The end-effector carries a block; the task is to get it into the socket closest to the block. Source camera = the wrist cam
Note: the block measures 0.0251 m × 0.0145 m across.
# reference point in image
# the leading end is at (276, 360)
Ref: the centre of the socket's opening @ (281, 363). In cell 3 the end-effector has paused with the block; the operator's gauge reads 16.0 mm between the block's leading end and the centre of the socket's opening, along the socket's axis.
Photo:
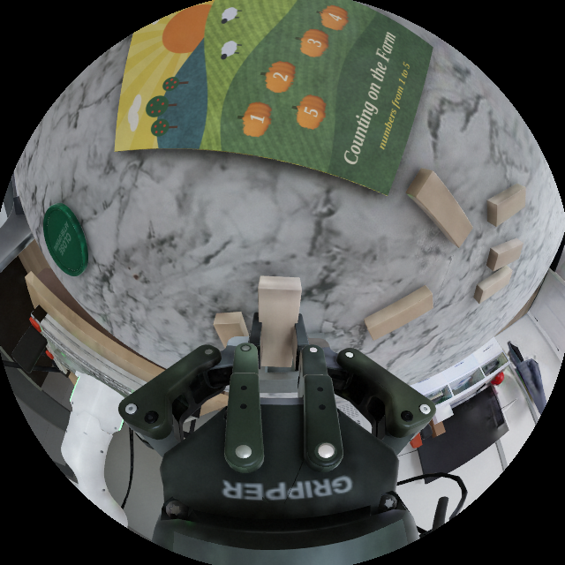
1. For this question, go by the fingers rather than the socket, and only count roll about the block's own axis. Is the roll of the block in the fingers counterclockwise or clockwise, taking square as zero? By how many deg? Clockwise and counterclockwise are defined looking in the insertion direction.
clockwise, 2 deg

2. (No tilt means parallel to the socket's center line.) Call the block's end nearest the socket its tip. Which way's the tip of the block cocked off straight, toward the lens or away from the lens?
Toward

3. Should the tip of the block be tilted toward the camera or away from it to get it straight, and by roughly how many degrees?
Away from the camera, 4°

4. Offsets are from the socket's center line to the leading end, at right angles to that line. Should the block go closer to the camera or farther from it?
Farther

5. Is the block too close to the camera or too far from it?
Too close

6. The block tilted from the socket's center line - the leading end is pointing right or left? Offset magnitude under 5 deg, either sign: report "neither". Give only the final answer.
left

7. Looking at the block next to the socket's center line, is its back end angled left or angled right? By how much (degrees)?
right, 8 deg

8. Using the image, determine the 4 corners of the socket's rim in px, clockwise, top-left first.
(266, 355), (297, 354), (297, 371), (264, 372)

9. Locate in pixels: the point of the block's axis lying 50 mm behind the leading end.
(278, 314)

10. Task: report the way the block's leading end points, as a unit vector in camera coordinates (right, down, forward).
[-0.05, 0.86, 0.51]

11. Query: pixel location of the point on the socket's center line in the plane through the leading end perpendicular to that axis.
(279, 354)

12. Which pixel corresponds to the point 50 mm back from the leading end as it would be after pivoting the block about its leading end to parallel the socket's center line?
(267, 319)

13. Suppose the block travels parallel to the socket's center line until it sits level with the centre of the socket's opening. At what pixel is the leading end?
(278, 369)
